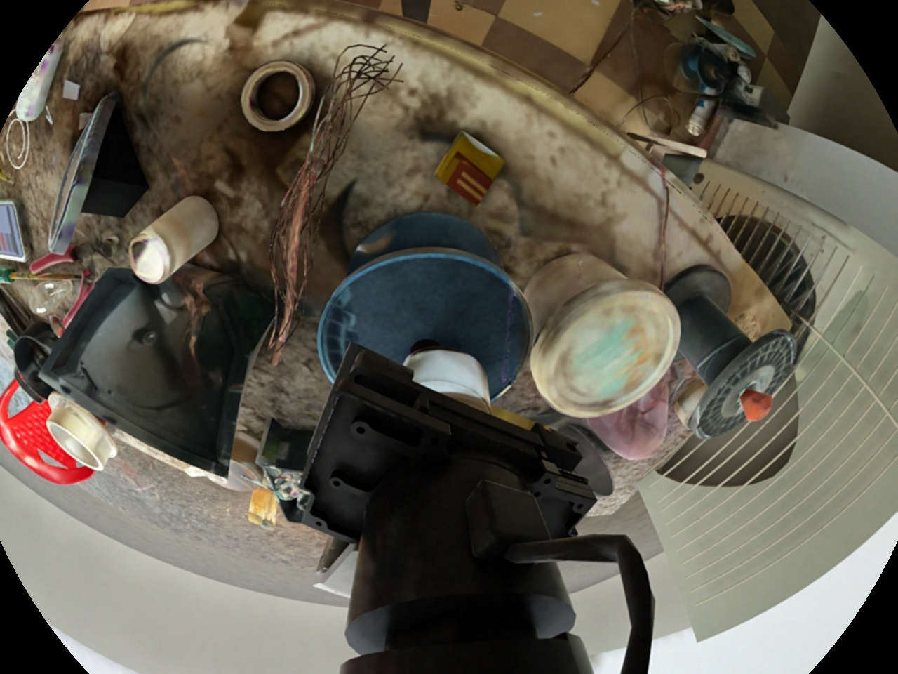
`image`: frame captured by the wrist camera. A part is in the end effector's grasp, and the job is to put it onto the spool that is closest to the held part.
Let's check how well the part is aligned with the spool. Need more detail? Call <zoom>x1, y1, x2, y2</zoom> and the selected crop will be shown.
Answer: <zoom>250, 180, 660, 590</zoom>
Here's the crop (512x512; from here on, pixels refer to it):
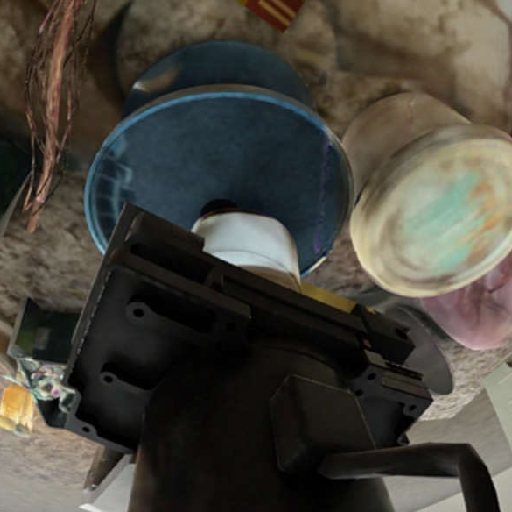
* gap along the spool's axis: 11.8 mm
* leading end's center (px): (241, 250)
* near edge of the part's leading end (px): (238, 206)
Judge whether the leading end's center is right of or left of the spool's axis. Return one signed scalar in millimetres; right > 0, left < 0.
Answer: 8.0
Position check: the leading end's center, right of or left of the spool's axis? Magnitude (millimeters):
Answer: right, 8.0 mm
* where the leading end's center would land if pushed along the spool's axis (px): (239, 233)
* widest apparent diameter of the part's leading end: 110 px
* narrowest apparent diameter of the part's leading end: 78 px
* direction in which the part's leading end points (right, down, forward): [0.13, -0.59, 0.80]
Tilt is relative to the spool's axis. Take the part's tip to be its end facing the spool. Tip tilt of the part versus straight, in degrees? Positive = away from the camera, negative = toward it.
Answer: +3°
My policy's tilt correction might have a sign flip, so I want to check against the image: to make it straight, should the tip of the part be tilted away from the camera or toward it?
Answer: The tip should be tilted toward the camera.
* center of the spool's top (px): (221, 215)
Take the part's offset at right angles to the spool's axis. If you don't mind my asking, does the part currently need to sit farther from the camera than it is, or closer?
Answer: closer
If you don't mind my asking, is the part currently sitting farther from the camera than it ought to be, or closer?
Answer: farther
